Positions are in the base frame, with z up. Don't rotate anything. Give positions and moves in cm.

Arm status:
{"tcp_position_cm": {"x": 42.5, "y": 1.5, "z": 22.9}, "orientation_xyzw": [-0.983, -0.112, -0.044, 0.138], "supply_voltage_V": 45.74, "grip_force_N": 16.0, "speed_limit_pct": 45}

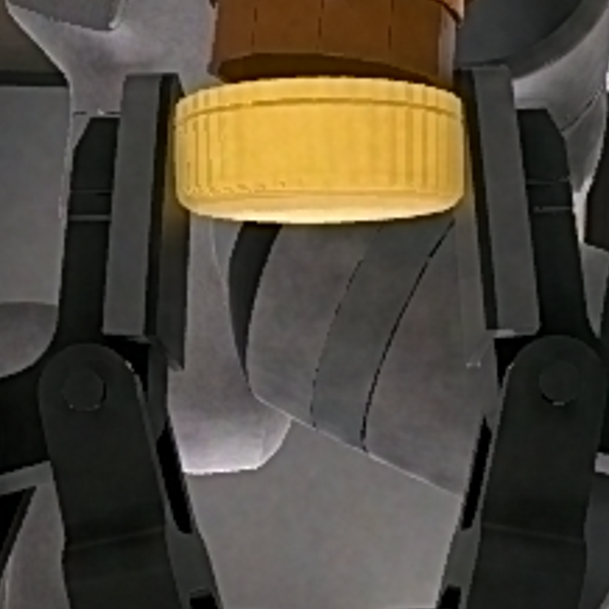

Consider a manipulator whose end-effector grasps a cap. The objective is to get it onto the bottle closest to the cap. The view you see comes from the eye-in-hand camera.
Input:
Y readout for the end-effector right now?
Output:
1.5 cm
